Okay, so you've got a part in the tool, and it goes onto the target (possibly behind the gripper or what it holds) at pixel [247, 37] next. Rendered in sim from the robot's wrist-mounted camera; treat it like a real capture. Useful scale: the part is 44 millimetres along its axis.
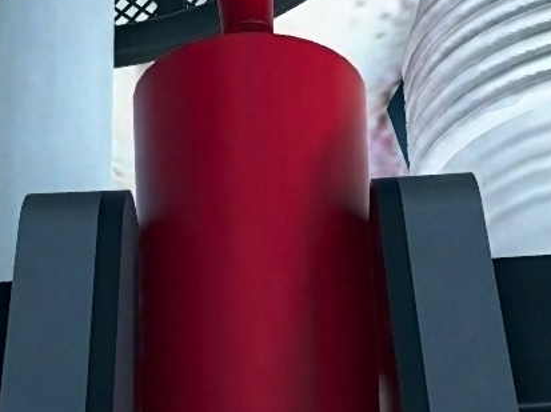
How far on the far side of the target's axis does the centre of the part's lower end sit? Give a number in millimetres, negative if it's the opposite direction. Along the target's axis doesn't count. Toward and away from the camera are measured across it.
+0.1
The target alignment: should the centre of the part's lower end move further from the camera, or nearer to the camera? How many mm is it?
Nearer, 0.1 mm
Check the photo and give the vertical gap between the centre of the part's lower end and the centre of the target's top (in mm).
5.7 mm
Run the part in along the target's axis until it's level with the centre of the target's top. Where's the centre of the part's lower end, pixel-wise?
x=247, y=38
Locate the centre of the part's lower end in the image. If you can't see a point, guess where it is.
x=249, y=97
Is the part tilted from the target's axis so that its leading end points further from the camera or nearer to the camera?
Nearer
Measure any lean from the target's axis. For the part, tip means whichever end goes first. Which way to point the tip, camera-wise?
Away from the camera.
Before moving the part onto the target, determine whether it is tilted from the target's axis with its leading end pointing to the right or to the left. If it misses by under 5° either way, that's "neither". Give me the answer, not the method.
neither
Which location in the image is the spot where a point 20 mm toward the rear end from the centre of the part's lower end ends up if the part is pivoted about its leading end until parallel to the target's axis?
x=258, y=339
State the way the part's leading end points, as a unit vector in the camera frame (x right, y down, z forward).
[-0.04, -0.85, 0.52]
